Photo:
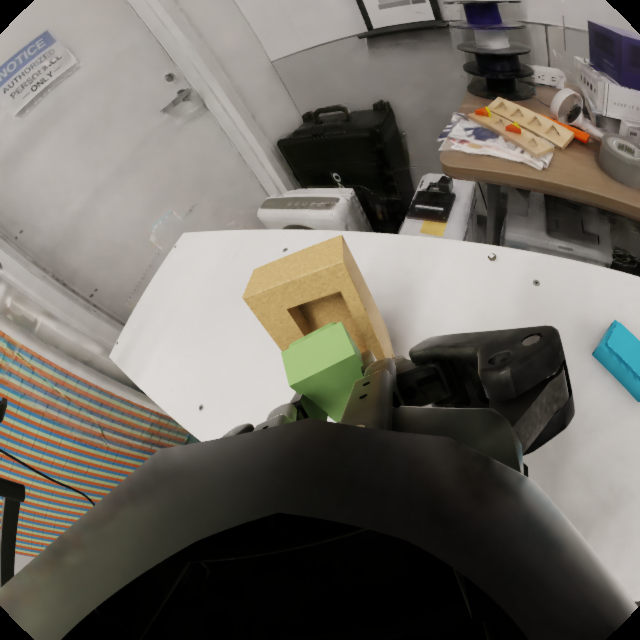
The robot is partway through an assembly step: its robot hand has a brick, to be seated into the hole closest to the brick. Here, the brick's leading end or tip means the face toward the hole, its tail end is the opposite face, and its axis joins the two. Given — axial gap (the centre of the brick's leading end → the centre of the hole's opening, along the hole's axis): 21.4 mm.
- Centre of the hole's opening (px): (335, 339)
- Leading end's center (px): (332, 360)
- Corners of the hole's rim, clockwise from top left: (286, 309), (340, 291), (375, 364), (330, 376)
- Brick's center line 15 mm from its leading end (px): (341, 382)
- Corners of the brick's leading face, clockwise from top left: (286, 345), (335, 319), (368, 371), (331, 389)
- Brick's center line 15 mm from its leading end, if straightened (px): (332, 381)
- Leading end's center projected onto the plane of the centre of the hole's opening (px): (333, 333)

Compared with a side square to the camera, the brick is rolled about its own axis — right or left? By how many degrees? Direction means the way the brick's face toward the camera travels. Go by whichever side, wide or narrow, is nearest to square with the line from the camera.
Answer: 11 degrees left

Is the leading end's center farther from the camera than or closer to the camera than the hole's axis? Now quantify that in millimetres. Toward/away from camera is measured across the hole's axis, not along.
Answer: 5 mm closer

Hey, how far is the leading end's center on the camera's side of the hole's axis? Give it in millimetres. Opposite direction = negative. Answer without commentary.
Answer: 5

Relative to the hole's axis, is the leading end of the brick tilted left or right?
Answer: Left

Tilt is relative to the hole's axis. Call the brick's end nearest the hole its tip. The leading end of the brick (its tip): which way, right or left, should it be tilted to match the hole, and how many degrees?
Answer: Right, 18°

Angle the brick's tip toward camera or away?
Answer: away

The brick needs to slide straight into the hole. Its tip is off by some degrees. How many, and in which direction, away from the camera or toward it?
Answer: 6 degrees, toward the camera.
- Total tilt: 19 degrees
